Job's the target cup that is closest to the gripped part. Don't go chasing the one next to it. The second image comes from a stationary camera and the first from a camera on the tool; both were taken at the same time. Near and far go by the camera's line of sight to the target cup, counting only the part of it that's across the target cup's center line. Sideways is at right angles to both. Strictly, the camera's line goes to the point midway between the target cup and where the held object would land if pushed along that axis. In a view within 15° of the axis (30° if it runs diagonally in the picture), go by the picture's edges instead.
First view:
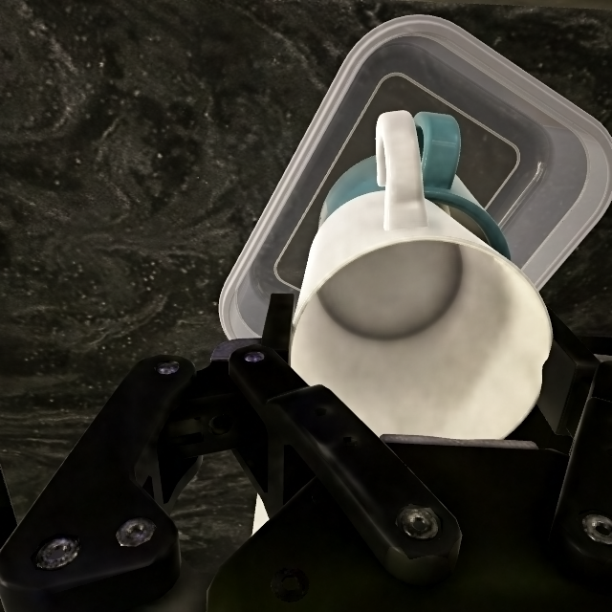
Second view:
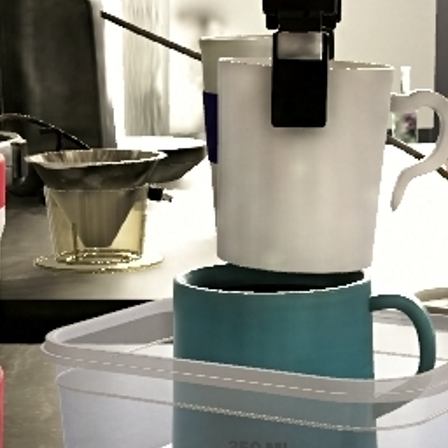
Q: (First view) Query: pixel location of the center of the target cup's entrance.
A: (416, 284)

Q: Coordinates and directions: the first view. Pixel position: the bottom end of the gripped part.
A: (385, 268)

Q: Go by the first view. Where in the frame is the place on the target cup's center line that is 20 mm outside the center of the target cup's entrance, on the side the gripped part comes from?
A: (424, 304)

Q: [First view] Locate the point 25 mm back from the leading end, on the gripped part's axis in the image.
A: (392, 289)

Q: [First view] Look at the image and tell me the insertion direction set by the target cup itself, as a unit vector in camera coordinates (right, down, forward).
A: [0.03, -0.45, 0.89]

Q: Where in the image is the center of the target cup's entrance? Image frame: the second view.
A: (271, 276)

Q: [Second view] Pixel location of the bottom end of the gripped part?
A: (293, 260)

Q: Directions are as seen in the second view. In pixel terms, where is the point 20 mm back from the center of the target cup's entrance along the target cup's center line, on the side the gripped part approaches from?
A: (270, 228)

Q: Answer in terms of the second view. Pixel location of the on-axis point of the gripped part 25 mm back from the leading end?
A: (297, 201)

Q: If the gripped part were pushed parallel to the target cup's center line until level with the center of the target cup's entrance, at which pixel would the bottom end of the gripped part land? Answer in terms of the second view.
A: (294, 270)

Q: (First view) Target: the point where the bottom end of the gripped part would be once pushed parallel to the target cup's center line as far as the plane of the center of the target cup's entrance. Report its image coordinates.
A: (384, 264)

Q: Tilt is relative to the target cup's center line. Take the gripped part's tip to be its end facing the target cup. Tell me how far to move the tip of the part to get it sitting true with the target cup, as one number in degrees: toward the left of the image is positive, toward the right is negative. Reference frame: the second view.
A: -4.1°

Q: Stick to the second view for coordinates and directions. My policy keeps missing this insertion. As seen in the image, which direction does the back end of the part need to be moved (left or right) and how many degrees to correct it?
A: Left, 4.1 degrees

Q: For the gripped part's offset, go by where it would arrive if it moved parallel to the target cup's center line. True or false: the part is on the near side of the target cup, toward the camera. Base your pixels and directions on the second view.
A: False

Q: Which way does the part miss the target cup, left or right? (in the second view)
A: right

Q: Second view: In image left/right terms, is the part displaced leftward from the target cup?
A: No
